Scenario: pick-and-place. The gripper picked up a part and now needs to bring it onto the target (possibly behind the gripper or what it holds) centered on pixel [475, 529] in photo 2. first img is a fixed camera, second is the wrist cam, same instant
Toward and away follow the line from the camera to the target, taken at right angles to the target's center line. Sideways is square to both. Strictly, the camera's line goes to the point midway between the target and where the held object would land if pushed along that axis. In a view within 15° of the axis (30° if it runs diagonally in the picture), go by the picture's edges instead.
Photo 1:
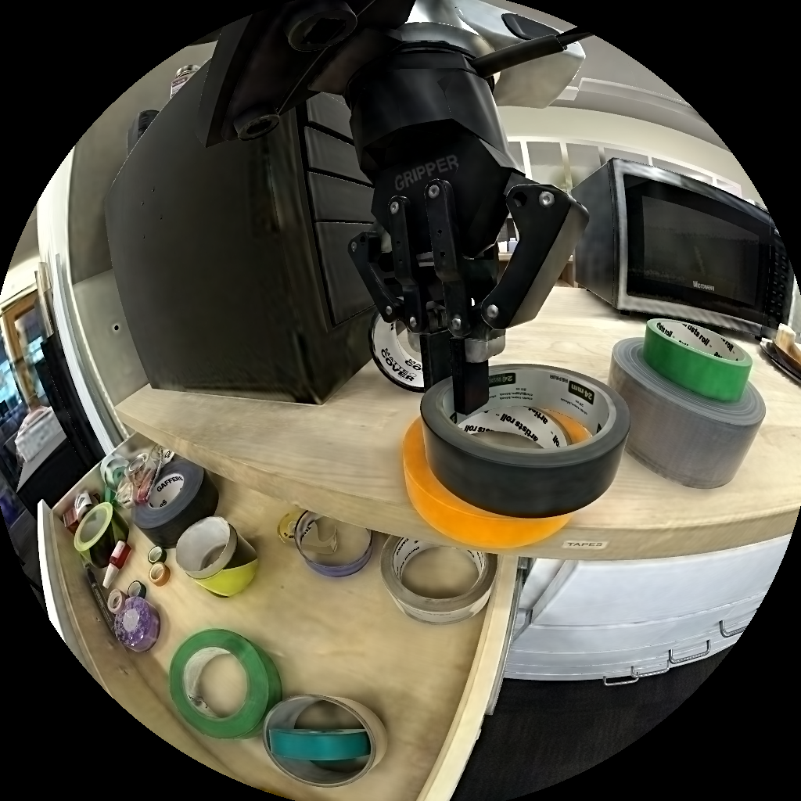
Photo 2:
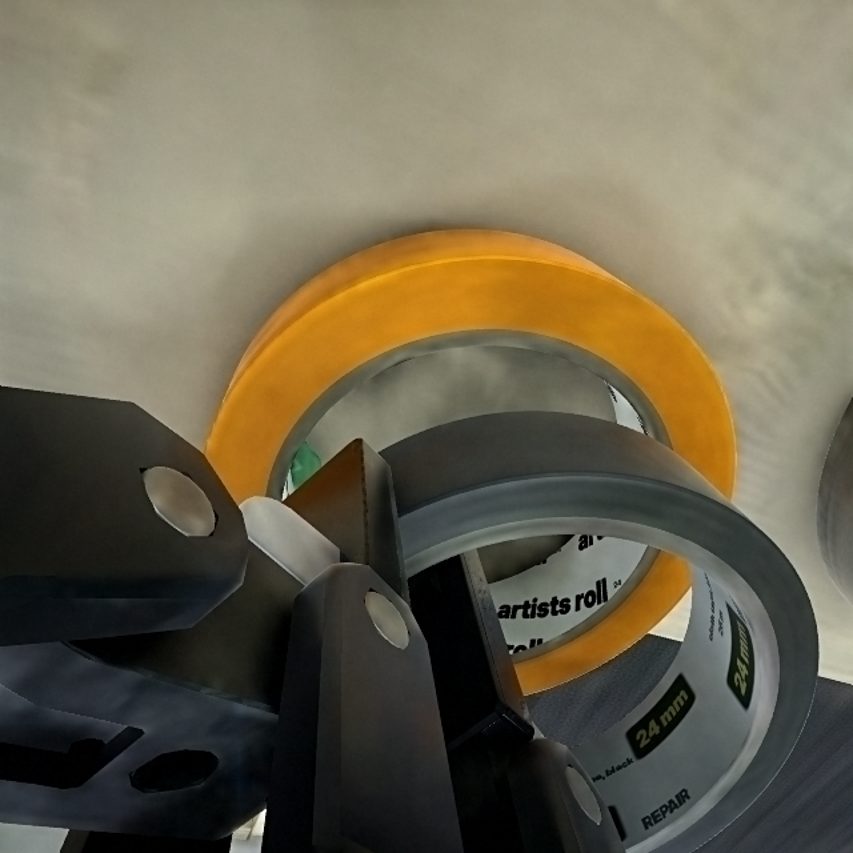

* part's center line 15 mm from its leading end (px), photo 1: (525, 415)
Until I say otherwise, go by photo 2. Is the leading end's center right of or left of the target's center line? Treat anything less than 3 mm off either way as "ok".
ok
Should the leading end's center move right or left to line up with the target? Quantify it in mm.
1.1 mm left
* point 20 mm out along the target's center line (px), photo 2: (494, 602)
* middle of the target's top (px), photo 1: (499, 438)
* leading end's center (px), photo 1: (523, 443)
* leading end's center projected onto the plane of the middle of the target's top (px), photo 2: (498, 595)
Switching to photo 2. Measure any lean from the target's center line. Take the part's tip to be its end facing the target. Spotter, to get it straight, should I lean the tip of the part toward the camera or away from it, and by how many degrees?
Toward the camera, 5°
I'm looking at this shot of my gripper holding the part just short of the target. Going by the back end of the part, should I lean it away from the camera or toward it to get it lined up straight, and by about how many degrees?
Away from the camera, 5°
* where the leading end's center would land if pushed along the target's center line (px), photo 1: (521, 458)
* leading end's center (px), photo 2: (507, 629)
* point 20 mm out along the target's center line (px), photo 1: (501, 406)
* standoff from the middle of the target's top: 9.3 mm
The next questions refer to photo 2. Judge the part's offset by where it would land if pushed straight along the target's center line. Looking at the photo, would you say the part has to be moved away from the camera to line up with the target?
No
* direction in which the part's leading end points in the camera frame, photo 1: [0.14, 0.90, 0.41]
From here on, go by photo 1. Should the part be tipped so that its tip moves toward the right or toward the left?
Its tip should move toward the left.
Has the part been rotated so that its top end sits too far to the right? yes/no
no
